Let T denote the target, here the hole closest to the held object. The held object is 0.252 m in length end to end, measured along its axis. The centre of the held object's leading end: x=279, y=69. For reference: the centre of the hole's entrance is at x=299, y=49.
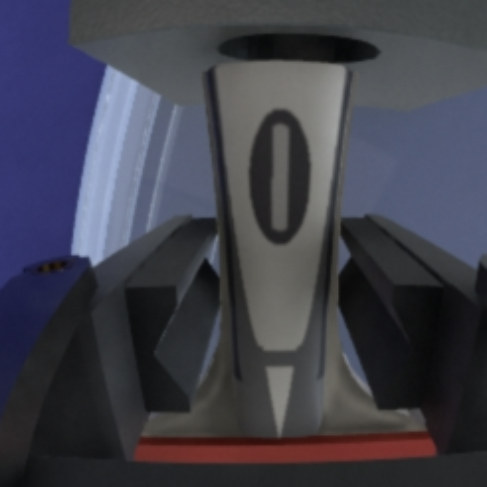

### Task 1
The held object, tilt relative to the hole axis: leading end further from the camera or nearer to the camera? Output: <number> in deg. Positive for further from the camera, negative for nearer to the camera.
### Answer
-3
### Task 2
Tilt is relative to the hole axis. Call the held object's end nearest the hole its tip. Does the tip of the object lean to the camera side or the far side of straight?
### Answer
It leans to the camera side, by 3°.
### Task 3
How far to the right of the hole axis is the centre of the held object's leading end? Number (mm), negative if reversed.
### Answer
-4.3
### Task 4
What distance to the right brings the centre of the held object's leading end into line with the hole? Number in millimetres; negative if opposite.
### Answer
+4.3
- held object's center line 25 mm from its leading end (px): x=278, y=172
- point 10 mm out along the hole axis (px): x=298, y=90
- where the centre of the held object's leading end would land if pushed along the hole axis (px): x=279, y=51
